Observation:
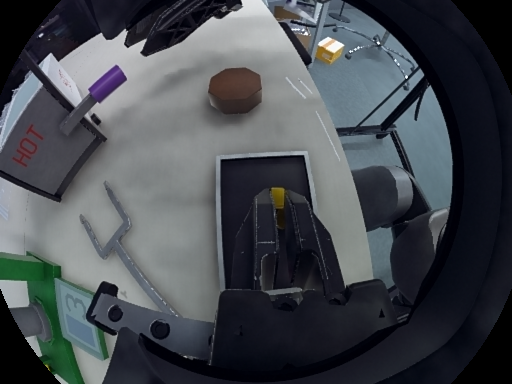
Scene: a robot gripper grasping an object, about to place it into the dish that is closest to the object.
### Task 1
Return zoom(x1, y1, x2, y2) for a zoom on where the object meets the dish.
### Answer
zoom(90, 80, 360, 350)
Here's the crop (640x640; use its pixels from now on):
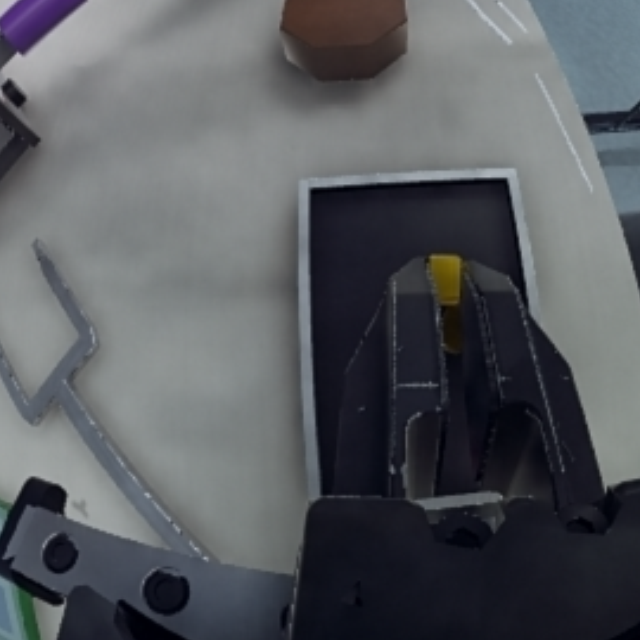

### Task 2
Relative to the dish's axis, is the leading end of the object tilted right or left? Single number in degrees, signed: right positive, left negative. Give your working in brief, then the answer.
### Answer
Leading end at (442, 283)
10 mm back along its center line: (445, 276)
If it were straight, that would be at (447, 271)
The difference has a component of 2.0 px left
At about 4.33 px/mm, that's 2.0 / 4.33 = 0.5 mm
Its top leans asin(0.5 / 10) = 3° that way, so its leading end points right
Answer: 3

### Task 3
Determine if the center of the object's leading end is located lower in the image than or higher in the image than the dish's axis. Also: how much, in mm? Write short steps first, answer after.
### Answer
Leading end at (442, 283), dish at (423, 331)
Gap along the axis ≈ 5.4 mm
Pushed straight in, it lands at (440, 288)
Its miss has a component of 43.2 px up in the image
Scale that way ≈ 3.78 px/mm
Offset = 43.2 / 3.78 = 11.4 mm
Answer: higher, 11.4 mm

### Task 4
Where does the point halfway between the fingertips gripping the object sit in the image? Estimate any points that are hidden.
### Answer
(443, 268)

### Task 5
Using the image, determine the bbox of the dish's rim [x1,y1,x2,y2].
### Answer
[307, 176, 547, 505]

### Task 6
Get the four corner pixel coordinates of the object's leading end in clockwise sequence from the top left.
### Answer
(426, 261), (458, 261), (459, 304), (427, 305)

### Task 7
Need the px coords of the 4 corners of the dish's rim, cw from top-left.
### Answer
(307, 187), (508, 176), (547, 483), (319, 505)

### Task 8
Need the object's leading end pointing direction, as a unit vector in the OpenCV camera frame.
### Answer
[0.04, 0.20, 0.98]
